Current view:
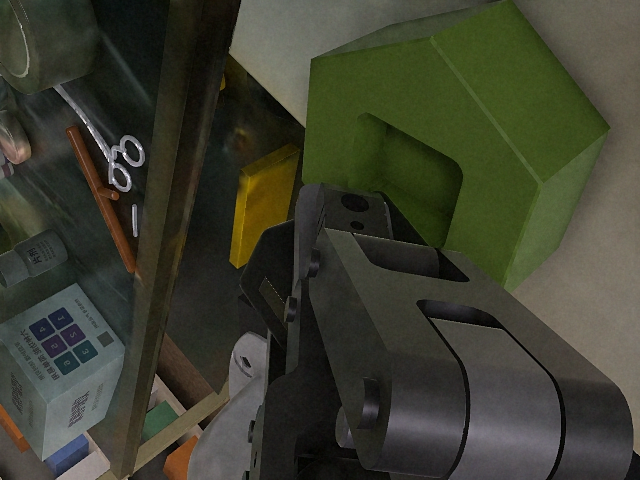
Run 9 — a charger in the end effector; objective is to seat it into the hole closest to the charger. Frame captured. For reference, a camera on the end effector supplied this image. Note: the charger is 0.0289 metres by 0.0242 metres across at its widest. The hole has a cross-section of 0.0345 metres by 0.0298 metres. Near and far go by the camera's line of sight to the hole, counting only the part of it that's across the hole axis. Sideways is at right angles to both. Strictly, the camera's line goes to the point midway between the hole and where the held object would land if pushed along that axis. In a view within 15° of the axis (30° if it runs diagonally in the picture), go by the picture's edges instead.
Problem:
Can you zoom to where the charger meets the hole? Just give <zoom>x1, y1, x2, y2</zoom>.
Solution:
<zoom>240, 60, 610, 430</zoom>
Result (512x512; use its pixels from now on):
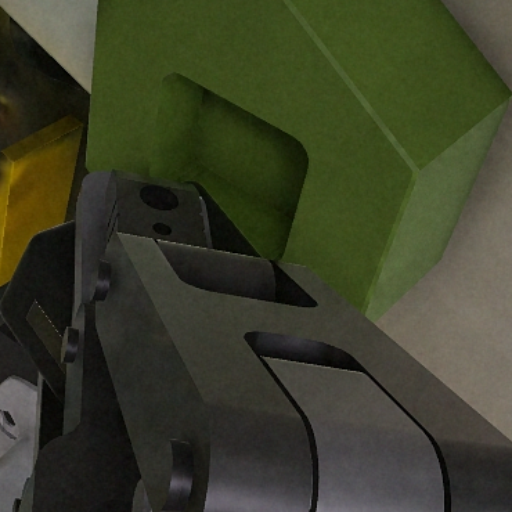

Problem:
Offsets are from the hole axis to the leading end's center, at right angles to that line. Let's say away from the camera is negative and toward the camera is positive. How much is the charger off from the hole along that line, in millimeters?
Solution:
-9 mm

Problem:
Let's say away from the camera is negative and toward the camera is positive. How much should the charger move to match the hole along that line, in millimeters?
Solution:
+9 mm

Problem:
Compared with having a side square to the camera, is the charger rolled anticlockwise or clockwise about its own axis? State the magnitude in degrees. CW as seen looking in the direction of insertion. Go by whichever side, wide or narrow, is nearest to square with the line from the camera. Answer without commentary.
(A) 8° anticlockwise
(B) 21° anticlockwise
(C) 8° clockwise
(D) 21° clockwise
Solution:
B

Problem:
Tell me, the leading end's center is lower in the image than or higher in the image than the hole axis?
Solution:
Lower

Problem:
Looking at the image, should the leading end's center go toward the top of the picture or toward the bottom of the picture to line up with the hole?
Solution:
Up

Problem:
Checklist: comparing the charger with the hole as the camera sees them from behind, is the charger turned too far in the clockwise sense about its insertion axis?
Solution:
Yes

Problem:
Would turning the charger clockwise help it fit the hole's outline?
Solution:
No.

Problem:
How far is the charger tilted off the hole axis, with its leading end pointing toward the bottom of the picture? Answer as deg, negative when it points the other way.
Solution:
10

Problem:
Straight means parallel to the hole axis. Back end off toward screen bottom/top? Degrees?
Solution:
Toward screen top, 10°

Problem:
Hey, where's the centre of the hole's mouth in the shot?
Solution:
(222, 169)

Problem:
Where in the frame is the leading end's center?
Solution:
(217, 262)

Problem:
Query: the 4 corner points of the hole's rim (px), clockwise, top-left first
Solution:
(163, 64), (313, 147), (279, 271), (147, 186)

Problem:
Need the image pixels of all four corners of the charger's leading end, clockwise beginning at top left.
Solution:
(199, 173), (290, 282), (233, 348), (153, 245)

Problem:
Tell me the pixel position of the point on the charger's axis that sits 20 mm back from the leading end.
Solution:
(143, 295)

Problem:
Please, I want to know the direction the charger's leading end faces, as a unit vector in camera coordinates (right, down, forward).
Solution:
[0.74, -0.29, 0.61]

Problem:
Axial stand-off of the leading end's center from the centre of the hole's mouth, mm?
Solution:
7 mm

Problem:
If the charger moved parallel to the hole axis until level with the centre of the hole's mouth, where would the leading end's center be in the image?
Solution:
(238, 246)
